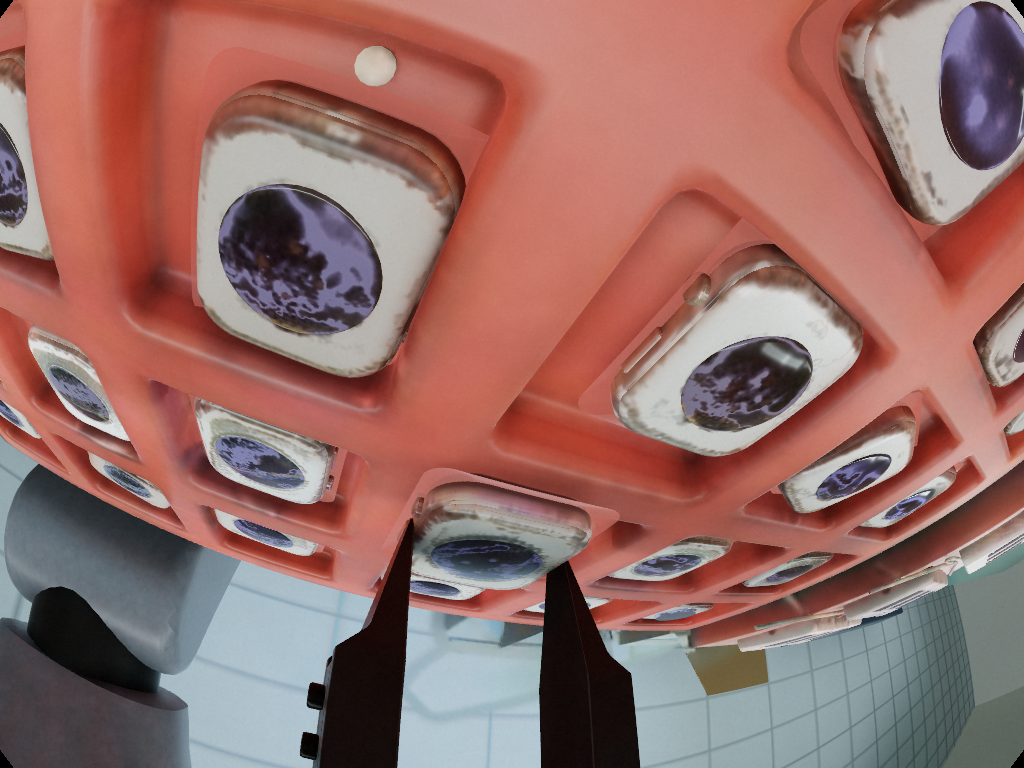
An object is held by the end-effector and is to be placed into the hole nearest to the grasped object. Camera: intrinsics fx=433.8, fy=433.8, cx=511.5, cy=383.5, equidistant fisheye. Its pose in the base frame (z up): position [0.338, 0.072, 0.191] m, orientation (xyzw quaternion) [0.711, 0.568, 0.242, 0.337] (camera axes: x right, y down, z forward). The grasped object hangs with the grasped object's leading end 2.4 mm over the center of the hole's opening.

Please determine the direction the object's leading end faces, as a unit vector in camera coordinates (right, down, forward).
[0.02, -0.71, 0.71]
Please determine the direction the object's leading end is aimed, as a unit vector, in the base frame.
[0.07, -0.03, -1.00]
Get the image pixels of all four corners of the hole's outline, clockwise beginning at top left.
(448, 482), (656, 527), (551, 580), (396, 551)
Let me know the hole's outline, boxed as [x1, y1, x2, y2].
[396, 482, 656, 580]
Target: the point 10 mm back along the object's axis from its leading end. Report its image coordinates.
(486, 562)
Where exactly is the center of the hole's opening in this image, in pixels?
(513, 545)
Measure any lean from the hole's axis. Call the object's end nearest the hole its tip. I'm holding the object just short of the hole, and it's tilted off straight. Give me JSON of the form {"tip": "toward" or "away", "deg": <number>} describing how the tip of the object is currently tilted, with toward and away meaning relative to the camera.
{"tip": "away", "deg": 4}
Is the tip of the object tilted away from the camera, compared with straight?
Yes
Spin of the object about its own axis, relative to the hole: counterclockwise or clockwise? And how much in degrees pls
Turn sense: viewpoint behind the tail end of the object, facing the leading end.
0 degrees
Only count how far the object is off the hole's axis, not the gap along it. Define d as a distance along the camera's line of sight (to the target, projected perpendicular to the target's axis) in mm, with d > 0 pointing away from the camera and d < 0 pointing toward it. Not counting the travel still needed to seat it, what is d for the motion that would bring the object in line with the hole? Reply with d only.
21.0
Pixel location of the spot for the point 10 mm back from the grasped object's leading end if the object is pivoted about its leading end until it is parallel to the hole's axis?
(486, 563)
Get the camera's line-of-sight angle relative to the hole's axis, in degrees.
70
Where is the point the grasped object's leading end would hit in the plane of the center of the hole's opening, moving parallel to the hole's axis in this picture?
(489, 516)
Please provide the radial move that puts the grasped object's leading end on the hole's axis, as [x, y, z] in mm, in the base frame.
[22.1, 0.9, 0.0]
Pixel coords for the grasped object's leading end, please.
(488, 525)
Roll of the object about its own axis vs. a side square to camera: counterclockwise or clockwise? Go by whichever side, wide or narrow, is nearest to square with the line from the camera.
clockwise
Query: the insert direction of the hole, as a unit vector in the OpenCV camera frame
[0.04, -0.75, 0.65]
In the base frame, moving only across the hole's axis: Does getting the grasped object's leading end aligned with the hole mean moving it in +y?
yes
